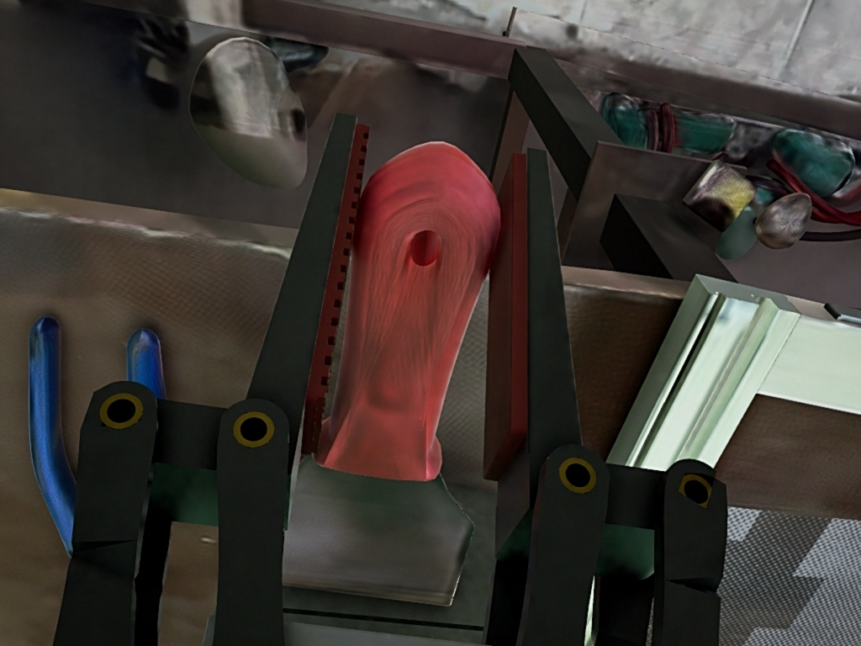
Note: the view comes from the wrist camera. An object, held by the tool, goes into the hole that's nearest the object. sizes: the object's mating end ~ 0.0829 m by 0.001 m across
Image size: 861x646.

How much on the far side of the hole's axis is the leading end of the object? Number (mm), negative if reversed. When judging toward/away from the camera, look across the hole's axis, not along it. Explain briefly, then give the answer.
Leading end at (345, 592), hole at (381, 619)
Gap along the axis ≈ 0.6 mm
Pushed straight in, it lands at (345, 593)
Its miss has a component of 15.5 px farther from the camera
Scale that way ≈ 2.52 px/mm
Offset = 15.5 / 2.52 = 6.2 mm
=> 6.2
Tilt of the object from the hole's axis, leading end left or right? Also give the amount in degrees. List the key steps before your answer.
Leading end at (345, 592)
50 mm back along its center line: (359, 530)
If it were straight, that would be at (359, 532)
The difference has a component of 1.0 px left
At about 2.89 px/mm, that's 1.0 / 2.89 = 0.3 mm
Its rear end leans asin(0.3 / 50) = 0° that way
=> 0°
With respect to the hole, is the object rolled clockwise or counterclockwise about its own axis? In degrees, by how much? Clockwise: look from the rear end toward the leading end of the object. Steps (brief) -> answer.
Across its leading end, its midline runs from (239, 579) to (449, 605)
Matched to the hole, that would run from (239, 582) to (449, 602)
So it's rolled about 2° clockwise
=> clockwise, 2°
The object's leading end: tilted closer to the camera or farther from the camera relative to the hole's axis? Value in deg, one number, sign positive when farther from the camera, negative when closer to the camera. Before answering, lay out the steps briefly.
Leading end at (345, 592)
50 mm back along its center line: (359, 530)
If it were straight, that would be at (359, 532)
The difference has a component of 1.7 px farther from the camera
At about 2.66 px/mm, that's 1.7 / 2.66 = 0.6 mm
Its rear end leans asin(0.6 / 50) = 1° that way, so its leading end points closer to the camera
=> -1
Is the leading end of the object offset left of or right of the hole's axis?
left
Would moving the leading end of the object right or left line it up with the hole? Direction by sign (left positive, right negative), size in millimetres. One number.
-16.3
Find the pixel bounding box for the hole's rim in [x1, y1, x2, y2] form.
[272, 608, 487, 630]
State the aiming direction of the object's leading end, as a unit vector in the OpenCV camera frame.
[-0.17, 0.67, 0.72]
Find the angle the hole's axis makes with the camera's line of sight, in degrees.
23°
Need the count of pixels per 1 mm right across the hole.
2.6
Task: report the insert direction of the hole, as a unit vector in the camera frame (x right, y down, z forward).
[-0.17, 0.66, 0.73]
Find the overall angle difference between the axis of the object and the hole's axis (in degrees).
1°
